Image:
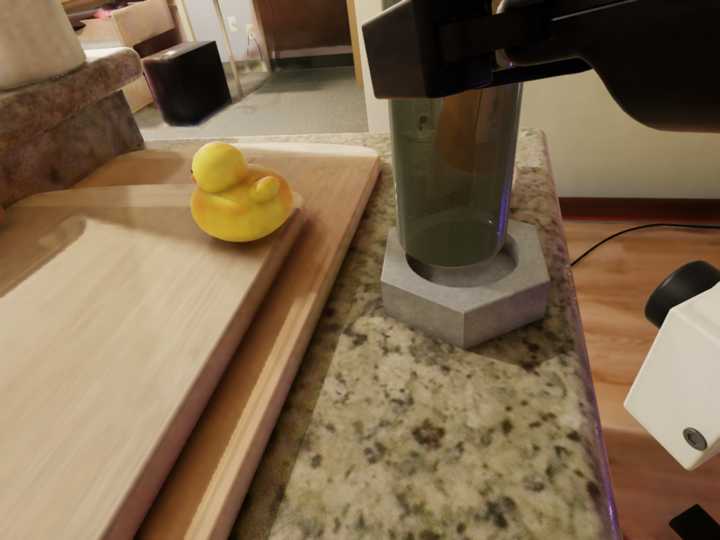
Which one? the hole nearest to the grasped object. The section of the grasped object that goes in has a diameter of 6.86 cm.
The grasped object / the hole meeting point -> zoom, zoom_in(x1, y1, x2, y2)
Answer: zoom_in(340, 60, 630, 350)
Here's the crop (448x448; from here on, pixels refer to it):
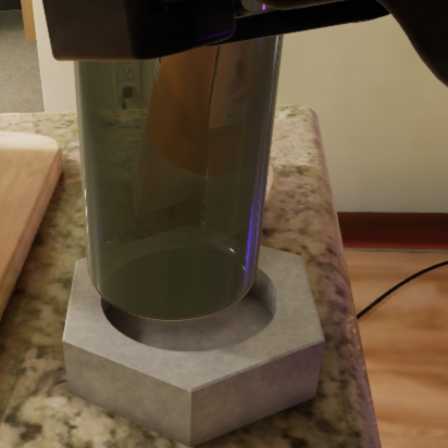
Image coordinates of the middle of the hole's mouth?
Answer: (187, 295)
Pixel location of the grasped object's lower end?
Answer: (170, 278)
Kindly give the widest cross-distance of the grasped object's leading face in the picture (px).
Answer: 149 px
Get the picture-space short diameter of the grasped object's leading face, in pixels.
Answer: 84 px
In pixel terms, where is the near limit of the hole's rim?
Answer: (187, 351)
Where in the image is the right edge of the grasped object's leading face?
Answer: (246, 278)
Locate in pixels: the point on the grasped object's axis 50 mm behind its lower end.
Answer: (172, 169)
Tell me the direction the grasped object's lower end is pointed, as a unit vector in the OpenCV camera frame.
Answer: [0.11, 0.78, 0.62]
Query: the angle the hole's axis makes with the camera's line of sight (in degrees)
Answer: 54 degrees
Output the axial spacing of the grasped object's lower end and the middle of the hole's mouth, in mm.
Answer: 3.7 mm
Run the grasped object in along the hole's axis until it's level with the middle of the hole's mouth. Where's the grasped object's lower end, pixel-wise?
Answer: (170, 285)
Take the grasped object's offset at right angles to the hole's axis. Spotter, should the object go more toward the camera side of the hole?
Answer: Yes
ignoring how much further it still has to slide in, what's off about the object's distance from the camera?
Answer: it's too far
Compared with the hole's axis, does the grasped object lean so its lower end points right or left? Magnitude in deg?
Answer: Left, 1 degree
